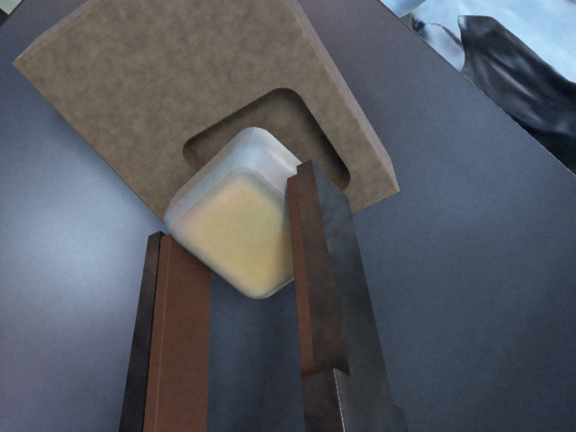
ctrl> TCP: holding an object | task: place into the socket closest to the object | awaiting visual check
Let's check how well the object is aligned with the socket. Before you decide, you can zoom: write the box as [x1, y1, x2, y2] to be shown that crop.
[90, 0, 440, 350]
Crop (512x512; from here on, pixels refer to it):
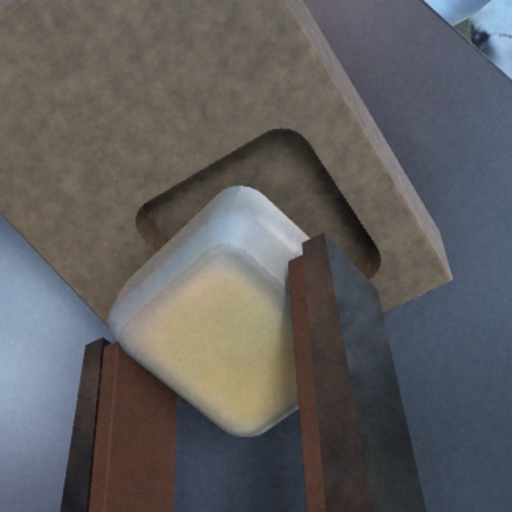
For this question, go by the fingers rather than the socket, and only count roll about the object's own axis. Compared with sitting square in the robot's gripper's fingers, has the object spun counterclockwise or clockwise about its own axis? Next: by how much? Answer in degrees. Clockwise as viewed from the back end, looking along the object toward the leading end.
counterclockwise, 14 degrees
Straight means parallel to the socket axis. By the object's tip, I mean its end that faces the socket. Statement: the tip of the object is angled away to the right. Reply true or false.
true
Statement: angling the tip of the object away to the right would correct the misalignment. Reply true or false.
false
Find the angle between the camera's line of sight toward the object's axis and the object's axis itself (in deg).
36 degrees
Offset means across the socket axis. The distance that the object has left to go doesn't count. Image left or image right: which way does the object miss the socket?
Image left
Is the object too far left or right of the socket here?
left
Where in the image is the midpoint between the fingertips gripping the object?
x=227, y=323
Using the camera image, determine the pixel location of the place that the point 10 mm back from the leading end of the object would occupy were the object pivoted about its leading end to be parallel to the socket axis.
x=246, y=338
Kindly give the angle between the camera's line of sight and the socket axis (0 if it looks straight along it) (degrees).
32 degrees
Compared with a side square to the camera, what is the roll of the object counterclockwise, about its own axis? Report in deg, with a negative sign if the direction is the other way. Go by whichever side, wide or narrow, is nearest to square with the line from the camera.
-28
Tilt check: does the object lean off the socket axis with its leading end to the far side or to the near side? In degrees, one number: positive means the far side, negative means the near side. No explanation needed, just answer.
2
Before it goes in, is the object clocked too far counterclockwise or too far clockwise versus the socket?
counterclockwise
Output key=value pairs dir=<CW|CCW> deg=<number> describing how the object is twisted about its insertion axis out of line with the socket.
dir=CCW deg=14
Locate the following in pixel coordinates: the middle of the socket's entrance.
x=260, y=243
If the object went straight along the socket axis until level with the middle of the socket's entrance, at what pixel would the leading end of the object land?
x=252, y=251
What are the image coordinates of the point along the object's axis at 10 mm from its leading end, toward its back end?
x=237, y=336
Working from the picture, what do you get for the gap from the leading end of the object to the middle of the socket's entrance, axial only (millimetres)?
15.4 mm
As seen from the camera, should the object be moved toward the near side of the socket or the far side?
near
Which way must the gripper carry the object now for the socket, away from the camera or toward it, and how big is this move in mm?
Toward the camera, 1.9 mm.
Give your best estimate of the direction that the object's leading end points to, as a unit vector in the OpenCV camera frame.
[0.14, -0.57, 0.81]
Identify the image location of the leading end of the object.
x=249, y=301
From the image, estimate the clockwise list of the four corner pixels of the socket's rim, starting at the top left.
x=122, y=215, x=291, y=117, x=391, y=269, x=234, y=346
